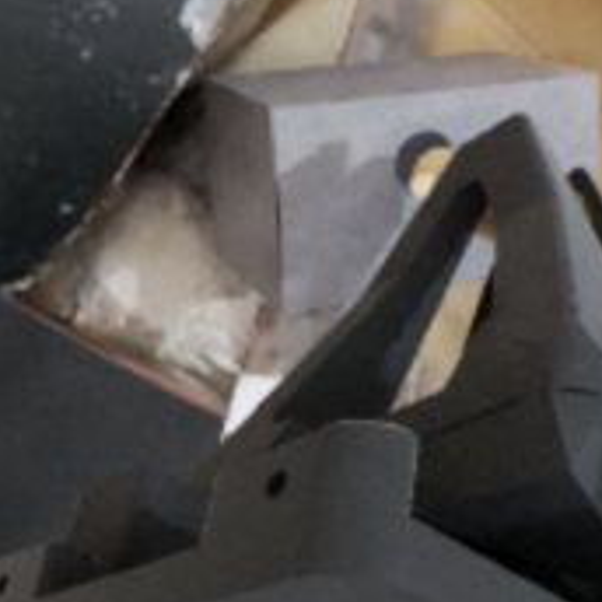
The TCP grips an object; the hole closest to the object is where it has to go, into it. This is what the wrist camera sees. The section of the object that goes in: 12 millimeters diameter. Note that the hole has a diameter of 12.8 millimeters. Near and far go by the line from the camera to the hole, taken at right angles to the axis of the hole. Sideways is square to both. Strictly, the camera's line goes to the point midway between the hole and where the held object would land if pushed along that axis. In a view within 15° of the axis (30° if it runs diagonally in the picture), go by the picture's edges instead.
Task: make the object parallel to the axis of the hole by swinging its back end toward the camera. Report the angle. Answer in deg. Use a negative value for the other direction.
1
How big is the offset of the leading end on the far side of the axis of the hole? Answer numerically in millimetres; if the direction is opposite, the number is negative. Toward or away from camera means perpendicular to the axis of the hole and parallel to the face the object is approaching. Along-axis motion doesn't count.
-4.2
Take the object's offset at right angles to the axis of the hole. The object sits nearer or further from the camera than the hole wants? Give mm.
Nearer, 4.2 mm.
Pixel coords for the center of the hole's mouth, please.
(426,164)
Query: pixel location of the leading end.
(438,178)
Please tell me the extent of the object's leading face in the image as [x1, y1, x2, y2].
[409, 146, 466, 209]
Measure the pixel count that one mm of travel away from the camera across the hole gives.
4.7
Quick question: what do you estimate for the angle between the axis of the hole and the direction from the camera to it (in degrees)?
29
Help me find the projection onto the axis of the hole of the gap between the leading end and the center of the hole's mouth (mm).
13.7
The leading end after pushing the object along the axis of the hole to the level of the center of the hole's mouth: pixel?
(404,163)
